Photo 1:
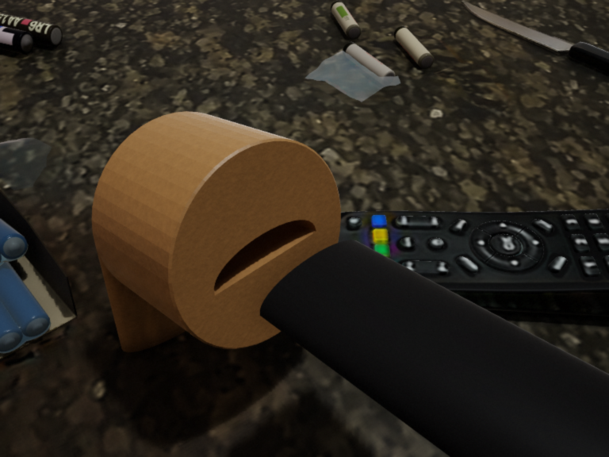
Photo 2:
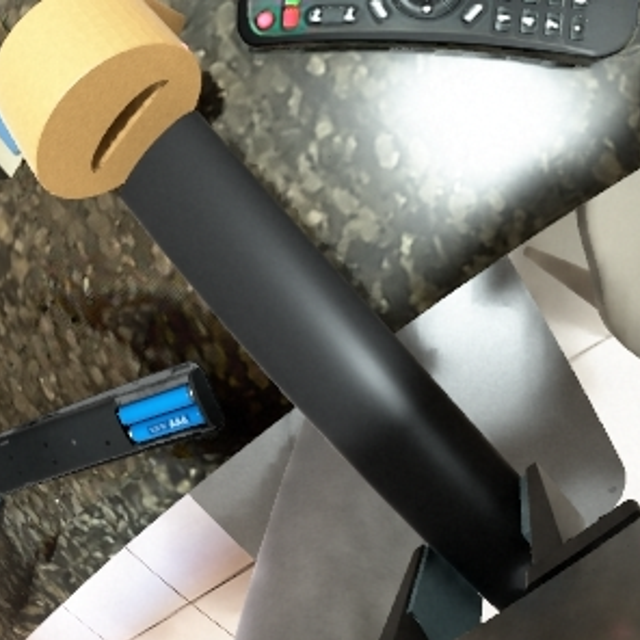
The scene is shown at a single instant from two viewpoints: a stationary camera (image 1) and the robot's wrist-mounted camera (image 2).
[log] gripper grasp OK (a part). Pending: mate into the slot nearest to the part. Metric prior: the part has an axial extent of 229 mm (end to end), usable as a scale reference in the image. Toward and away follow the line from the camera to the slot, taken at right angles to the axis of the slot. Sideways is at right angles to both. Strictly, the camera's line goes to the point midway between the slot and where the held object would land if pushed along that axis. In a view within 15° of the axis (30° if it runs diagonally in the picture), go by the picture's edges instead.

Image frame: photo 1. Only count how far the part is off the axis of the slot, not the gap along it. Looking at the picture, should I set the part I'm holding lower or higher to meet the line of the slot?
lower
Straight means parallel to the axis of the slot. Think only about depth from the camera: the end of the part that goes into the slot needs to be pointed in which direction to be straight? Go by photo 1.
Away from the camera
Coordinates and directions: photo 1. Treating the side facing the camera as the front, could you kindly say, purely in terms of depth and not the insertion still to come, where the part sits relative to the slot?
Behind it
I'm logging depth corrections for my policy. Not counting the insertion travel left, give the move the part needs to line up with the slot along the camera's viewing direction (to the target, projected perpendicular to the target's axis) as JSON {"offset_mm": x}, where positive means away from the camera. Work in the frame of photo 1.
{"offset_mm": -1.5}
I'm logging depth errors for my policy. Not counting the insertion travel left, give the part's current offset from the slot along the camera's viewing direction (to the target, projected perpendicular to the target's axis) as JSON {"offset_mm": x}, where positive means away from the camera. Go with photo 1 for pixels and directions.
{"offset_mm": 1.5}
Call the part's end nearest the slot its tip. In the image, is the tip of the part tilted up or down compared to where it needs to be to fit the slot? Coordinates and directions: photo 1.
up
